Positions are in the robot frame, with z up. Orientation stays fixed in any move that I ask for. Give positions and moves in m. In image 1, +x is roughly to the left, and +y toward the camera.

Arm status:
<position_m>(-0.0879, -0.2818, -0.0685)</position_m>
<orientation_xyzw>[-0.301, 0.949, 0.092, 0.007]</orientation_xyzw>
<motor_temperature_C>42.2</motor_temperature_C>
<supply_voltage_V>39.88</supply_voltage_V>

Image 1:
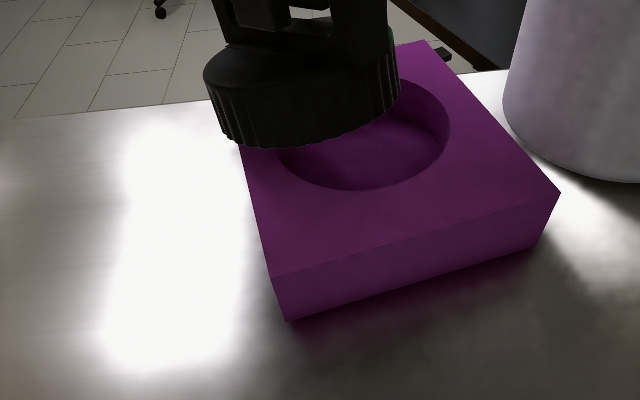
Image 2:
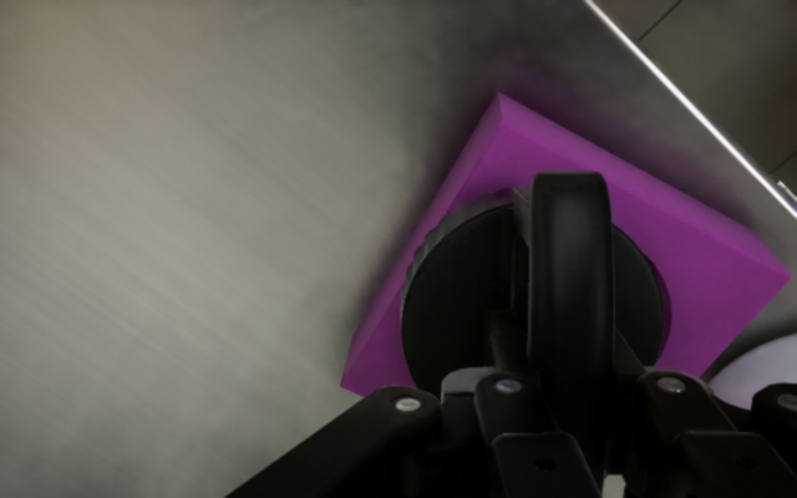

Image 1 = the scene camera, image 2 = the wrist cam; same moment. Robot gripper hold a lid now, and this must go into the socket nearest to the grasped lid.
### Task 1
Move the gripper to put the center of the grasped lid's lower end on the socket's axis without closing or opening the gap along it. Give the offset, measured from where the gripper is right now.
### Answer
(-0.0179, 0.0044, 0.0000)
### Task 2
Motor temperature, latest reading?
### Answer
42.2 C
